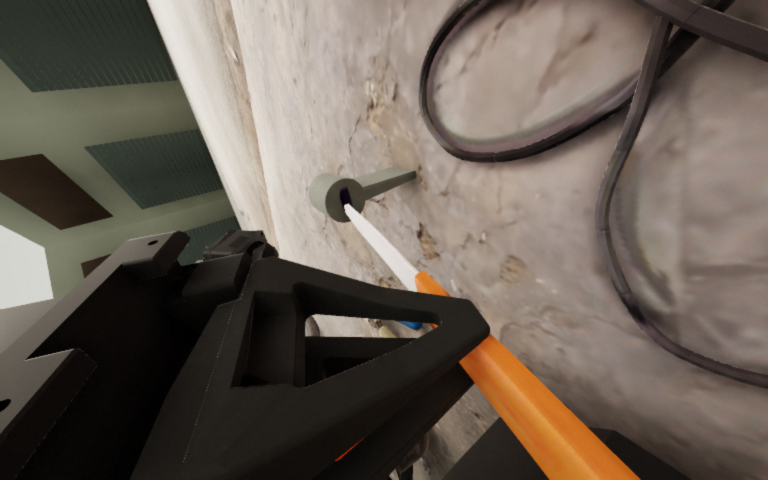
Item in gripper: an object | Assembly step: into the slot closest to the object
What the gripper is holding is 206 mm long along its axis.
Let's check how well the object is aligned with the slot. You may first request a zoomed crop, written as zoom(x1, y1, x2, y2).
zoom(310, 160, 410, 260)
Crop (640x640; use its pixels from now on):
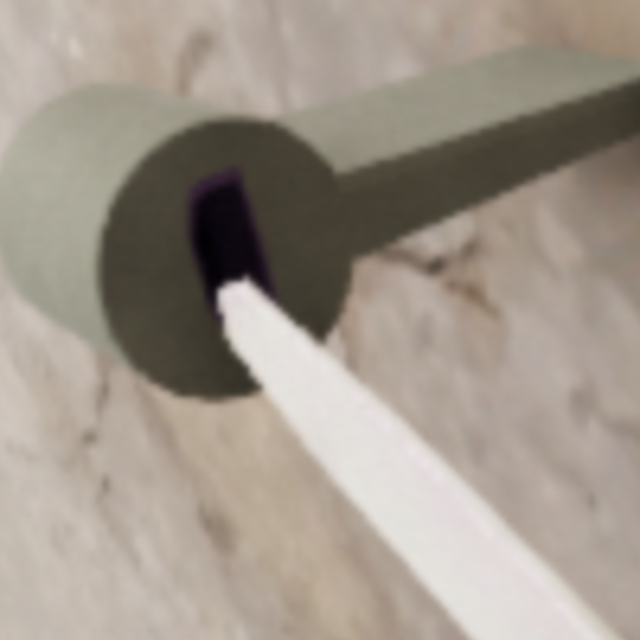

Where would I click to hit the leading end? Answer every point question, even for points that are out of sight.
x=228, y=312

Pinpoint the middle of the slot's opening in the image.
x=232, y=262

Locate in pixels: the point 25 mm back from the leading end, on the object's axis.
x=304, y=397

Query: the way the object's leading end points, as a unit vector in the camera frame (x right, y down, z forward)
[-0.43, -0.45, 0.78]

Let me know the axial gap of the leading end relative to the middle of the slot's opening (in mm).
12.6

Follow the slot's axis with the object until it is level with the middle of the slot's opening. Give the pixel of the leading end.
x=183, y=290

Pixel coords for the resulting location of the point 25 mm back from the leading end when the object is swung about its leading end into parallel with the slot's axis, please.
x=333, y=363

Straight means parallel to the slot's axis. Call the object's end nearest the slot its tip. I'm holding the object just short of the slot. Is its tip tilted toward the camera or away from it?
Away from the camera.

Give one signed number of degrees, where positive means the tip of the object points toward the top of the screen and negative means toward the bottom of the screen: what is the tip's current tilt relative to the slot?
10

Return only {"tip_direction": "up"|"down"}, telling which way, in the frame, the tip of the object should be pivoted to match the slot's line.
{"tip_direction": "down"}

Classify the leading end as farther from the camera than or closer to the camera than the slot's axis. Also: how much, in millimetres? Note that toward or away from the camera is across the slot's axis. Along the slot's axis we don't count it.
4.7 mm closer

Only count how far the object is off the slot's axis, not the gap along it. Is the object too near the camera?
Yes

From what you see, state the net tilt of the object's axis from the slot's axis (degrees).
11
